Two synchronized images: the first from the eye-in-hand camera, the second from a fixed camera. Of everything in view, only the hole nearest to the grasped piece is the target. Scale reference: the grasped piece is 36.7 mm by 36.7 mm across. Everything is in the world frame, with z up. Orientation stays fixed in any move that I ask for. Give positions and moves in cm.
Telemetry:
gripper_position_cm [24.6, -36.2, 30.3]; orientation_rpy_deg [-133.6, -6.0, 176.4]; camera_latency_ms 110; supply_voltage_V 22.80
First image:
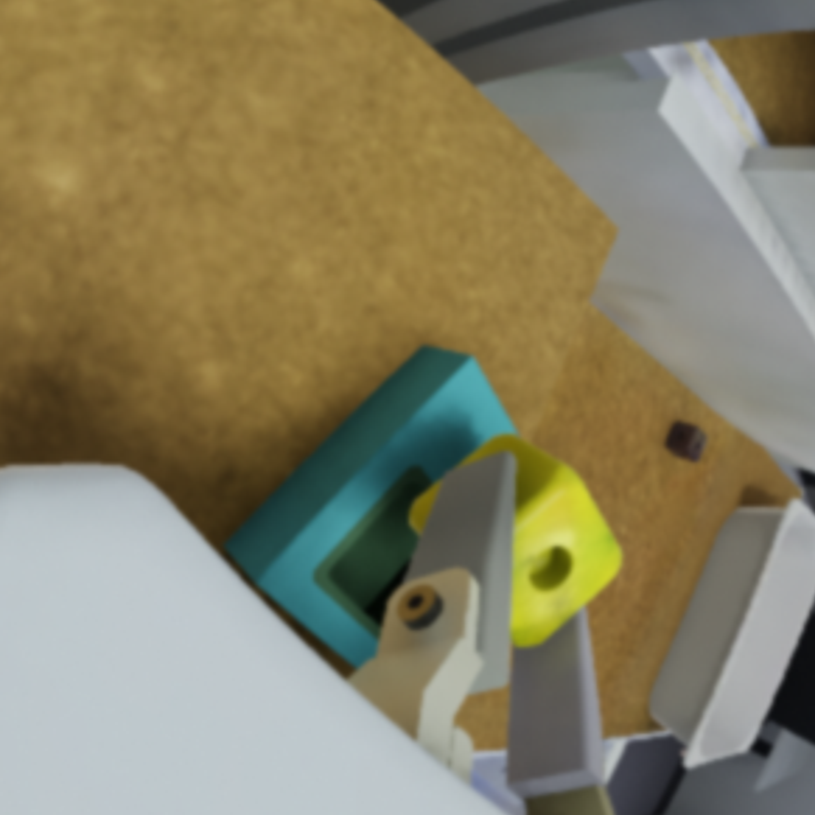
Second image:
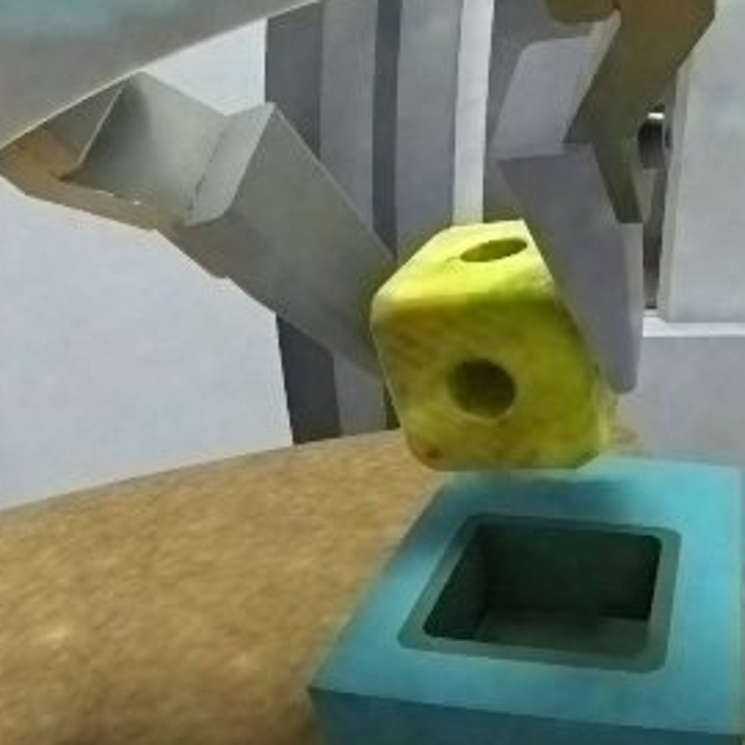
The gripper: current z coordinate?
30.3 cm
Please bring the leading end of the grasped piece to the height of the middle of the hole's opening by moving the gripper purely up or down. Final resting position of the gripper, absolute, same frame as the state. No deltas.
[24.6, -36.2, 28.1]
